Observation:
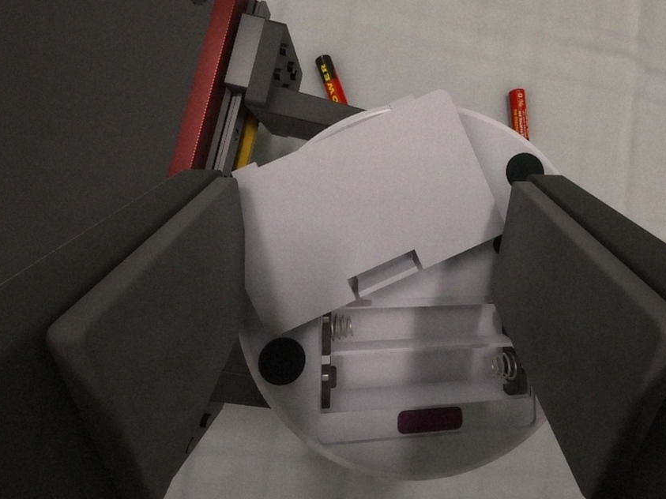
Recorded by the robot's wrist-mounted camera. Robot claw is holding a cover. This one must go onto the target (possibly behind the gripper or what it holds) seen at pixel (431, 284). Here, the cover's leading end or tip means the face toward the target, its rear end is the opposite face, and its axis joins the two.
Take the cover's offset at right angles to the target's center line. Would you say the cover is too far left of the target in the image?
Yes
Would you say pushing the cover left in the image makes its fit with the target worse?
Yes
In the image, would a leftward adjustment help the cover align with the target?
No
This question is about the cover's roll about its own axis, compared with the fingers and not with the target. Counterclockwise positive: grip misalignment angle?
+25°
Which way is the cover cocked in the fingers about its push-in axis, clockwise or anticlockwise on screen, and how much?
anticlockwise, 25°
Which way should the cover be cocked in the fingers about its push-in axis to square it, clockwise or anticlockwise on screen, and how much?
clockwise, 25°
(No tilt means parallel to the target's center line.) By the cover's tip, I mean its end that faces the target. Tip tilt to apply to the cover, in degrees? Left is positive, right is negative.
+6°
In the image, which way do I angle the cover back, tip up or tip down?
Tip down
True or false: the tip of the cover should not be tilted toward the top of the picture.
True
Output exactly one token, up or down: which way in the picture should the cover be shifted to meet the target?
down
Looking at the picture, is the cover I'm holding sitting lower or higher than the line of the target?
higher
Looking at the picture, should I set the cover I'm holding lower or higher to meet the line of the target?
lower
